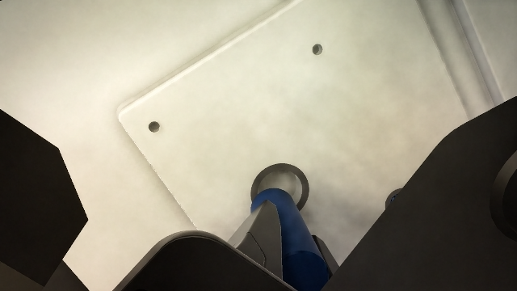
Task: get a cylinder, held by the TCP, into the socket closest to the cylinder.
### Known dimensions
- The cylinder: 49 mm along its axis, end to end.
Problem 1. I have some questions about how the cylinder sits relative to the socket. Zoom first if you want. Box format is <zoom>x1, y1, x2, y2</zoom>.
<zoom>200, 111, 380, 291</zoom>
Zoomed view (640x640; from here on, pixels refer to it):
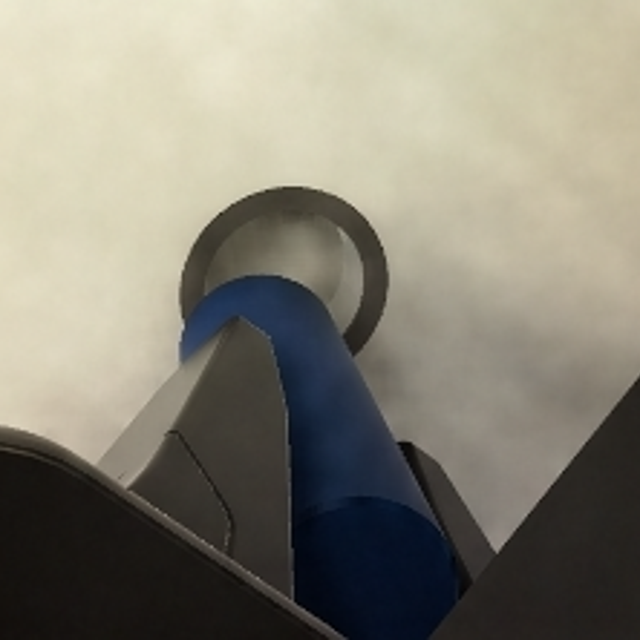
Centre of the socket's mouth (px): [285, 289]
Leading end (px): [258, 347]
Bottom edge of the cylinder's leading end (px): [257, 420]
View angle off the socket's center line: 24°
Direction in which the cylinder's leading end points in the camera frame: [-0.11, -0.25, 0.96]
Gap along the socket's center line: 1.5 mm
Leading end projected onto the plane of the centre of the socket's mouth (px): [255, 342]

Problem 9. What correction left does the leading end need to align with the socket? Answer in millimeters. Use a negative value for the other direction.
-3.1

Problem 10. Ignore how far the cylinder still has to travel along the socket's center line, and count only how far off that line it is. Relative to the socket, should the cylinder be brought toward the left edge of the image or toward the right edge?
It should be brought toward the right edge.

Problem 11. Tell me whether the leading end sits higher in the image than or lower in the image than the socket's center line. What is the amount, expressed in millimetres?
5.6 mm lower

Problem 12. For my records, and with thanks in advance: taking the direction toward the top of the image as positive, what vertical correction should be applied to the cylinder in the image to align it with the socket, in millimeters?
+5.6 mm

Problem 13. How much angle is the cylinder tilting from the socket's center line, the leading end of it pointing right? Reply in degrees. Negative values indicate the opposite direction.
4

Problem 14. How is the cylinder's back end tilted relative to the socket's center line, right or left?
Left
